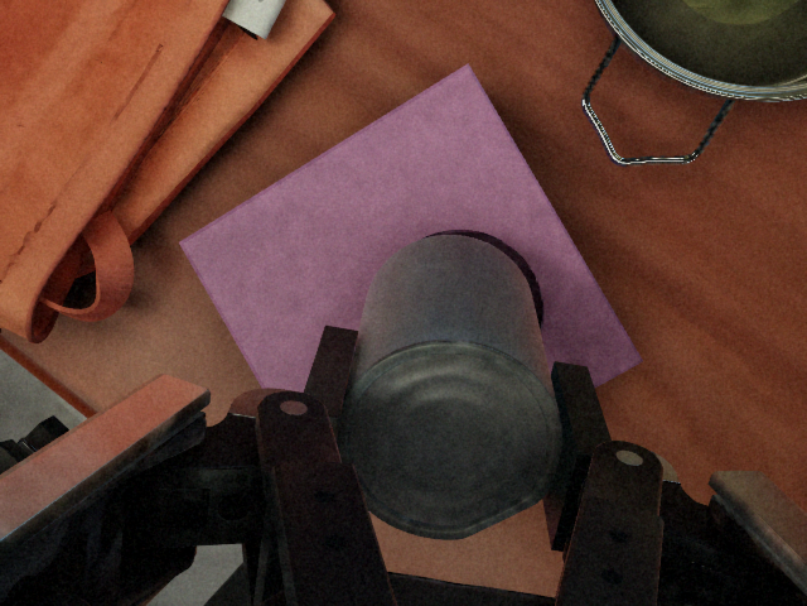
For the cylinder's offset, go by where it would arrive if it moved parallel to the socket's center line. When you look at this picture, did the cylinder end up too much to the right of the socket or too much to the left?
left

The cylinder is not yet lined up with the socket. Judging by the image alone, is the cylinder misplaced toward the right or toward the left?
Toward the left

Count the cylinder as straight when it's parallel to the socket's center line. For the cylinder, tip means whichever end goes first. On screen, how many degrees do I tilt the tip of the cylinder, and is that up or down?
20°, down

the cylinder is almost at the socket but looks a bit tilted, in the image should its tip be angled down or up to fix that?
its tip should be angled down.

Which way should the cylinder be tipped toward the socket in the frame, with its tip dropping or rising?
dropping

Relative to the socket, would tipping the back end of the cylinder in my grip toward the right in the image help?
No
